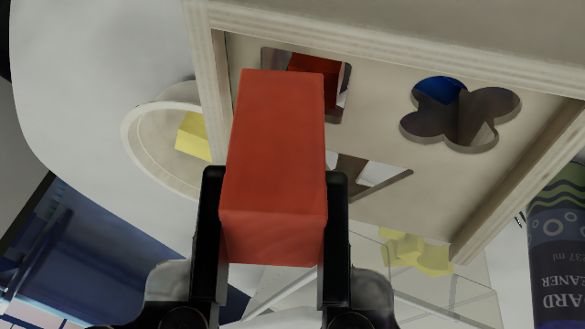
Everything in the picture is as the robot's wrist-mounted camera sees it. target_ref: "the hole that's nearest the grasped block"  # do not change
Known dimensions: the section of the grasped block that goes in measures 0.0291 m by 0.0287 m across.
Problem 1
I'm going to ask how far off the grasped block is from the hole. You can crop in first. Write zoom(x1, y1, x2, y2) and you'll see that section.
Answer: zoom(130, 0, 440, 310)
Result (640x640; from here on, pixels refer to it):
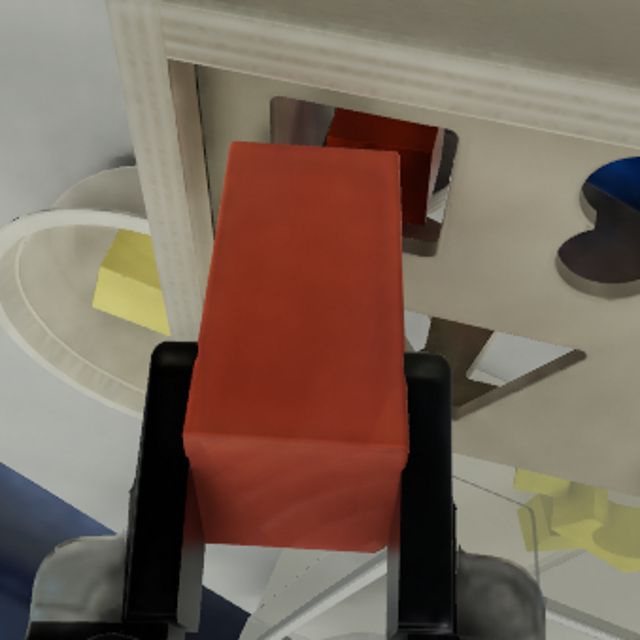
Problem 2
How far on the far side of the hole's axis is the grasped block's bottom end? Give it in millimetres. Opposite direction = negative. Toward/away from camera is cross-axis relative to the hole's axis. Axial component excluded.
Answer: -4.1
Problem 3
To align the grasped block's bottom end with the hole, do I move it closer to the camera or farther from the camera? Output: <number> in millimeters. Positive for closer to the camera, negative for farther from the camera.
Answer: -4.1
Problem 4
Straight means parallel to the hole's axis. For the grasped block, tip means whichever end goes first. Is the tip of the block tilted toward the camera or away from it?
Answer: away
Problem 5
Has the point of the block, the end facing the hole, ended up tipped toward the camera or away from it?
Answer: Away from it
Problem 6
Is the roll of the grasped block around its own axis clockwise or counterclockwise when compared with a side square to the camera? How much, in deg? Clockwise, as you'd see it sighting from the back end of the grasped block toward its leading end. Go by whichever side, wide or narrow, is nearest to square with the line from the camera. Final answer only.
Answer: counterclockwise, 1°
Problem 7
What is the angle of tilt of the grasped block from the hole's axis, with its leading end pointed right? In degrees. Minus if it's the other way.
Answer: -11
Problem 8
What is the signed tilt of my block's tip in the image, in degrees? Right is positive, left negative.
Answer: -11°
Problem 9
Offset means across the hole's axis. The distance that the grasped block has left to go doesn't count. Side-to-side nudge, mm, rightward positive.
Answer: 6.5 mm
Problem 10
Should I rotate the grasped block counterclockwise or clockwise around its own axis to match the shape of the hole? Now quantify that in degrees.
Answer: 0°
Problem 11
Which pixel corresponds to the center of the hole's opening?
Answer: (358, 182)
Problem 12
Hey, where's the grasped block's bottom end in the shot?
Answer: (312, 208)
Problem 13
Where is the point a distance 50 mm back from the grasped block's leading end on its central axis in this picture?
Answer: (296, 439)
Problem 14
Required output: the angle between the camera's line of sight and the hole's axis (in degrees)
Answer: 46°
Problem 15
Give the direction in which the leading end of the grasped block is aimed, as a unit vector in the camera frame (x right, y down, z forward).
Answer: [0.03, -0.76, 0.64]
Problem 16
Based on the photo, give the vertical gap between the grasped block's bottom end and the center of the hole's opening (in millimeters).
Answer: 13.7 mm
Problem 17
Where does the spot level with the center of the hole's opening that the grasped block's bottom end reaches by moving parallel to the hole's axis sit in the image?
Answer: (331, 156)
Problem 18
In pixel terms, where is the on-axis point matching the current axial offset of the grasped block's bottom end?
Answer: (341, 234)
